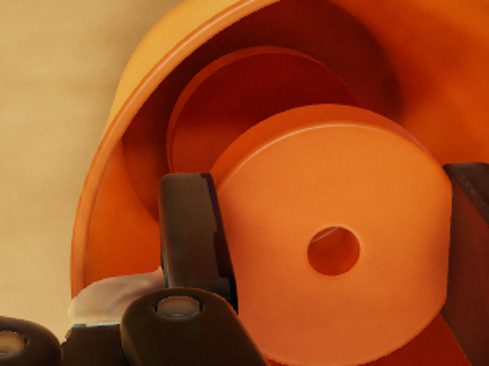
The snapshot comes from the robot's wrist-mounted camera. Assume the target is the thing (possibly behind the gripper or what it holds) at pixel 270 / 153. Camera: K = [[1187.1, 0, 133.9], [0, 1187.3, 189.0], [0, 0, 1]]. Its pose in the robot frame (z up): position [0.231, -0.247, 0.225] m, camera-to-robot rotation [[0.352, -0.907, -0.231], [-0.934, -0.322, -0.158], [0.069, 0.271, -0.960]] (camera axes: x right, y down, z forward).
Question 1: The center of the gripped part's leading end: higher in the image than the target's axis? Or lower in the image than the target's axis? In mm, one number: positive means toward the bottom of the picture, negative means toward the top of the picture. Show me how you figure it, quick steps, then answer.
Leading end at (319, 225), target at (270, 153)
Gap along the axis ≈ 47.4 mm
Pushed straight on, it lands at (263, 148)
Its miss has a component of 5.3 px toward the top of the picture
Scale that way ≈ 5.29 px/mm
Offset = 5.3 / 5.29 = 1.0 mm
=> -1.0
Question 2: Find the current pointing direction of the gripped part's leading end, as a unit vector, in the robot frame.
[0.06, -0.01, -1.00]
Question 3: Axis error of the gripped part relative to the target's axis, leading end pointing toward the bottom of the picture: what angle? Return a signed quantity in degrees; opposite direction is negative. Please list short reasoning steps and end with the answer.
Leading end at (319, 225)
10 mm back along its center line: (332, 250)
If it were straight, that would be at (335, 247)
The difference has a component of 3.5 px toward the bottom of the picture
At about 6.92 px/mm, that's 3.5 / 6.92 = 0.5 mm
Its back end leans asin(0.5 / 10) = 3° that way, so its leading end points toward the top of the picture
=> -3
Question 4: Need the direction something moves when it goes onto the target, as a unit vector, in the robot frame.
[0.00, 0.00, -1.00]
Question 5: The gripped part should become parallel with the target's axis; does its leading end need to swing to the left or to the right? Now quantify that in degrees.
2° left
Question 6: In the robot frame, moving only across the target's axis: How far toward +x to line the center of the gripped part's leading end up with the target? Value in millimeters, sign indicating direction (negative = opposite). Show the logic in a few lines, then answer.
Move to the right ≈ 1.5 mm, along [0.35, -0.94, 0.00]
Move toward the bottom of the picture ≈ 1.0 mm, along [-0.94, -0.35, 0.00]
x: 1.5 × 0.35 + 1.0 × -0.94 = -0.4 mm
=> -0.4
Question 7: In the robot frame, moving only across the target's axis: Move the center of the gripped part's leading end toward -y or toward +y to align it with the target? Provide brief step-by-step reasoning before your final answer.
Move to the right ≈ 1.5 mm, along [0.35, -0.94, 0.00]
Move toward the bottom of the picture ≈ 1.0 mm, along [-0.94, -0.35, 0.00]
y: 1.5 × -0.94 + 1.0 × -0.35 = -1.8 mm
=> -y
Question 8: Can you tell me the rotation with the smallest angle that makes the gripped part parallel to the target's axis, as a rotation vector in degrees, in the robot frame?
[1, 3, 0]
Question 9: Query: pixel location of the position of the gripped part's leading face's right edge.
(445, 224)
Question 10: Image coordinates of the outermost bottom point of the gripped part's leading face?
(313, 341)
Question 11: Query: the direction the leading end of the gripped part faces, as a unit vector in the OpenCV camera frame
[-0.04, -0.32, 0.95]
